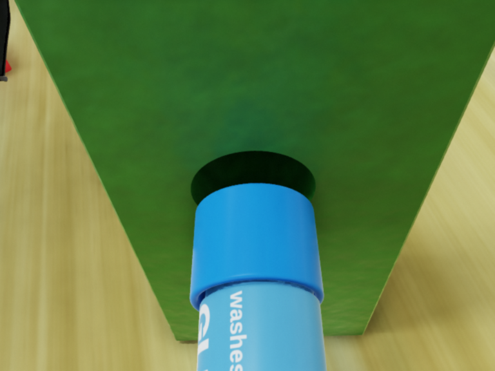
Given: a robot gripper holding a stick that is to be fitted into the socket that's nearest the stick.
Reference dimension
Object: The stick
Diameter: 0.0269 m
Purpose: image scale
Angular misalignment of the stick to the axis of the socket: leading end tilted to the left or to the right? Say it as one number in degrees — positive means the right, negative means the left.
0.3
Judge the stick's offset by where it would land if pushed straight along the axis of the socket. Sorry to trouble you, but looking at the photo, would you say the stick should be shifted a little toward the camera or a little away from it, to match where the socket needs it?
toward
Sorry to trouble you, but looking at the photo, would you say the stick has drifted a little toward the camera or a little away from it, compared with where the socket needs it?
away
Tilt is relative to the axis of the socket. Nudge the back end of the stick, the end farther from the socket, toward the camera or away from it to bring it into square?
Toward the camera
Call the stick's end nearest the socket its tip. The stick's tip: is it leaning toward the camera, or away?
toward
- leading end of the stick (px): [254, 214]
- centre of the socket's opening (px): [253, 191]
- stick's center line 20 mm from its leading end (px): [256, 299]
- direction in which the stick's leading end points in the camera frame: [-0.01, -0.83, 0.56]
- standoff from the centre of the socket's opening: 4 mm
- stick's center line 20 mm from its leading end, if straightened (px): [257, 297]
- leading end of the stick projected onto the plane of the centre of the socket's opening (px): [254, 198]
